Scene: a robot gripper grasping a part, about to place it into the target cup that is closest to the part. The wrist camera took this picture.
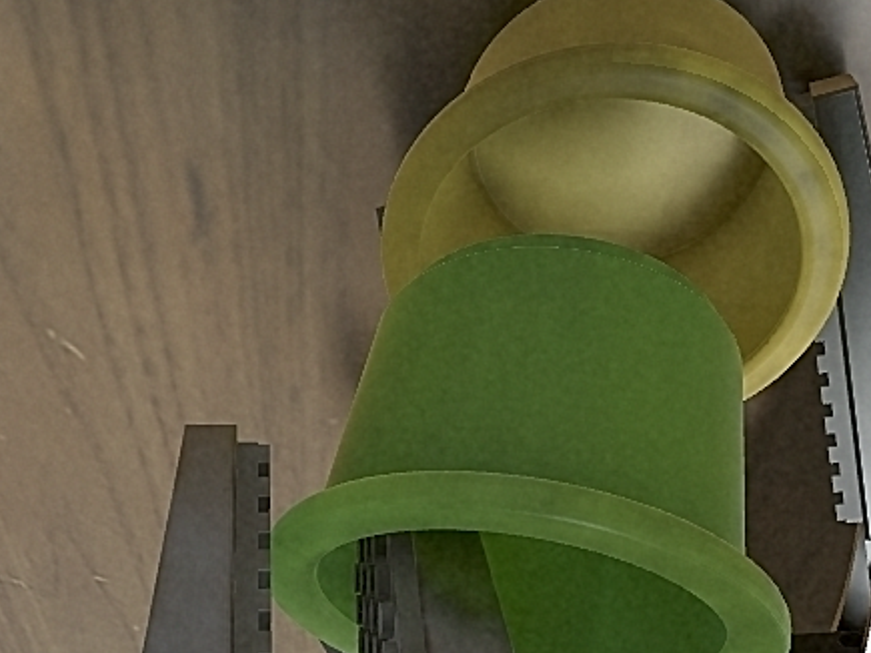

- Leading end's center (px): (556, 345)
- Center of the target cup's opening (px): (601, 277)
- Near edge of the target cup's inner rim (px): (625, 100)
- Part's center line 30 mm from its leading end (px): (517, 590)
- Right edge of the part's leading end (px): (724, 363)
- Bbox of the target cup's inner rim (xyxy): [416, 100, 802, 412]
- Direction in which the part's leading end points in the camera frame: [0.21, -0.88, 0.44]
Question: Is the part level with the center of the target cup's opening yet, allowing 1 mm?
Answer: No
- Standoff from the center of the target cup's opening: 0.0147 m
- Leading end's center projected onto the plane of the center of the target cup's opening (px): (567, 265)
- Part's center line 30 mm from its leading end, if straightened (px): (527, 555)
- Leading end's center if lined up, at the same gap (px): (593, 358)
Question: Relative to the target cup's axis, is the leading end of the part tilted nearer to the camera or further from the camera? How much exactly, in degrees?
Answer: Nearer, 13°
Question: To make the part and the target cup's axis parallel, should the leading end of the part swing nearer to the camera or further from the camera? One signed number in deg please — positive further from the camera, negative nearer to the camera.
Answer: 13
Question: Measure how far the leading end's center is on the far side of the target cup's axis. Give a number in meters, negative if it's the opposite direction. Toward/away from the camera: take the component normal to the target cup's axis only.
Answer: -0.0015
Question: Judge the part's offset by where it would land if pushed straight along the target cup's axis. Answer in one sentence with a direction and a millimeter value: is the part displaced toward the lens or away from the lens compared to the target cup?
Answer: It is displaced 1.5 mm toward the lens.
